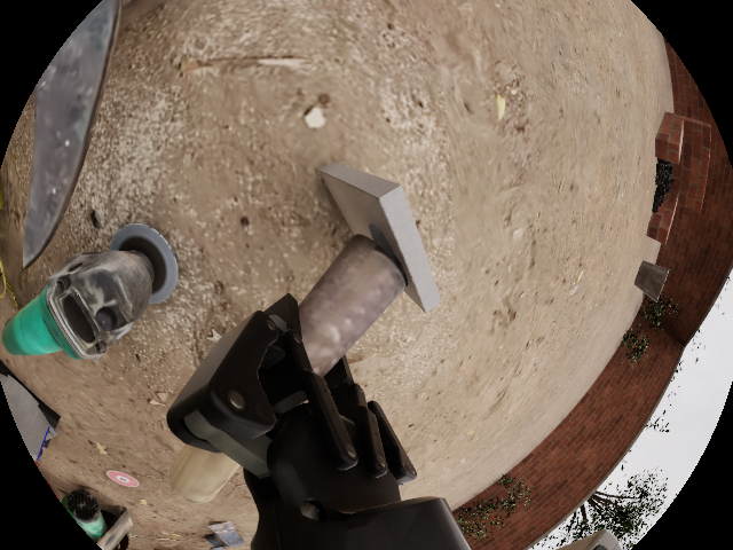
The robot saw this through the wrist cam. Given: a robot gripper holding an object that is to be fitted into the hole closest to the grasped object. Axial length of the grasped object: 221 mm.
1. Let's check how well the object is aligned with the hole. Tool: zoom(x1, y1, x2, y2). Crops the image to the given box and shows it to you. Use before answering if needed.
zoom(210, 180, 420, 390)
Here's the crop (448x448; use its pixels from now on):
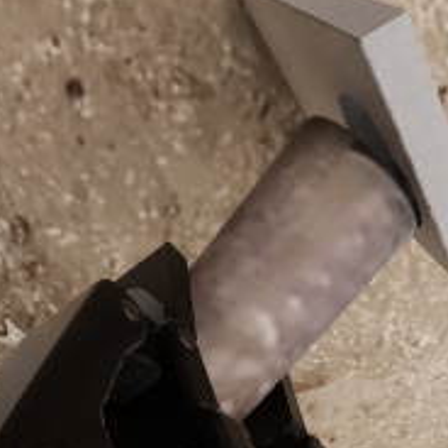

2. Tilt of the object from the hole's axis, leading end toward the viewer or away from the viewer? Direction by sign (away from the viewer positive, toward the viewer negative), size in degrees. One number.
13

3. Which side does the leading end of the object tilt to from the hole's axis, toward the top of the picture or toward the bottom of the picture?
up
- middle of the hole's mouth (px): (380, 162)
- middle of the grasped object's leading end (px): (360, 177)
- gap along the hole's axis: 9.4 mm
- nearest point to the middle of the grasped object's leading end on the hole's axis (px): (357, 177)
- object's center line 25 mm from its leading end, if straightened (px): (297, 220)
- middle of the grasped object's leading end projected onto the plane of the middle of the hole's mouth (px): (382, 161)
